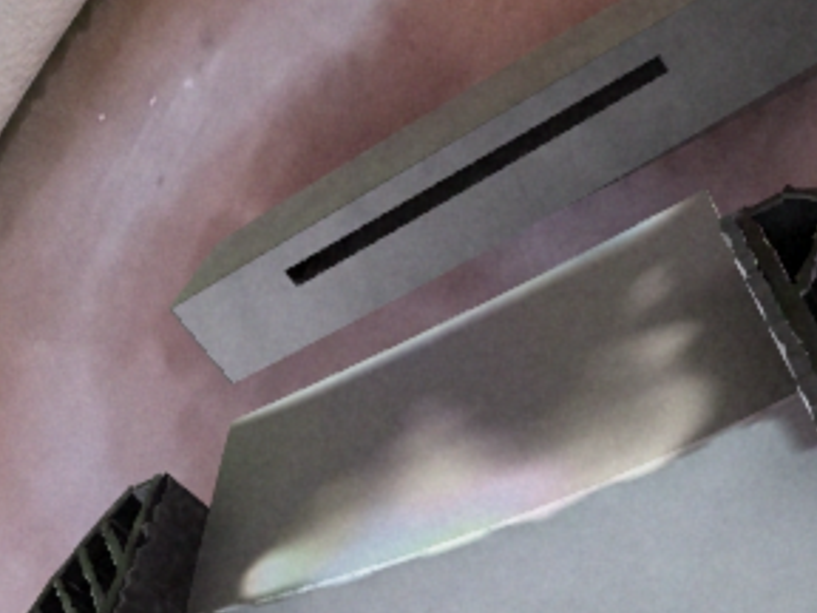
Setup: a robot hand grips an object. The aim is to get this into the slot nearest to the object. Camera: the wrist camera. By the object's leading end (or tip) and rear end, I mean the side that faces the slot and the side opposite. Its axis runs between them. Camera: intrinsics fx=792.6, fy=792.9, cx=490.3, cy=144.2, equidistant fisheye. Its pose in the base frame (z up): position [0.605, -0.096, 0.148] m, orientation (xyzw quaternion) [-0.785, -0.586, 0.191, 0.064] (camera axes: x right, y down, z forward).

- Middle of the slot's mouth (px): (466, 178)
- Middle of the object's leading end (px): (445, 329)
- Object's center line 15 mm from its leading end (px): (440, 444)
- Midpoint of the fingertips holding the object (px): (479, 436)
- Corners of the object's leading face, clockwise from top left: (231, 419), (704, 187), (713, 202), (243, 430)
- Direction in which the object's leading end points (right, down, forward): [-0.02, -0.46, 0.89]
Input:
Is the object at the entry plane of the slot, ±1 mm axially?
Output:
No
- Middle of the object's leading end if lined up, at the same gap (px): (452, 284)
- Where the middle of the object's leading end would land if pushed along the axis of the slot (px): (460, 215)
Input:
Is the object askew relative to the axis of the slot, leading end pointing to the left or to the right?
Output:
Left
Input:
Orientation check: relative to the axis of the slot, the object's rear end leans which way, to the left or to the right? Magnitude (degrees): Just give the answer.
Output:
3° right
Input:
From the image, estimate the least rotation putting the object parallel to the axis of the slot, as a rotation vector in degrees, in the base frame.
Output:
[-1, -9, 0]
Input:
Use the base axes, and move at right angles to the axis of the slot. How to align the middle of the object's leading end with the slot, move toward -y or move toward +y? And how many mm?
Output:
2 mm +y
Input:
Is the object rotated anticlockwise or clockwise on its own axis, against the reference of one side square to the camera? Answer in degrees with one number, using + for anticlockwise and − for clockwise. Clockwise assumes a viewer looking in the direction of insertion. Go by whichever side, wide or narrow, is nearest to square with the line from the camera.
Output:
36
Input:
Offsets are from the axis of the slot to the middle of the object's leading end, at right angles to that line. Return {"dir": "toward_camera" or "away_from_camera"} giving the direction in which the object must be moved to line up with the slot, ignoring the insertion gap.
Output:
{"dir": "toward_camera"}
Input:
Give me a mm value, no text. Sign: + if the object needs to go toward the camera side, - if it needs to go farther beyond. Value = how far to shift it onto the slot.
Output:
5
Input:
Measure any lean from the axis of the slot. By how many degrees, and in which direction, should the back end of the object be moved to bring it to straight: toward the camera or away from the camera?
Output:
8°, toward the camera
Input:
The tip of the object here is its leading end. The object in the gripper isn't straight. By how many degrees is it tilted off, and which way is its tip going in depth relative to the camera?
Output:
8°, tip toward the camera
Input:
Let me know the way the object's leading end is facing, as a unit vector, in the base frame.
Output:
[-0.75, 0.01, -0.66]
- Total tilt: 9°
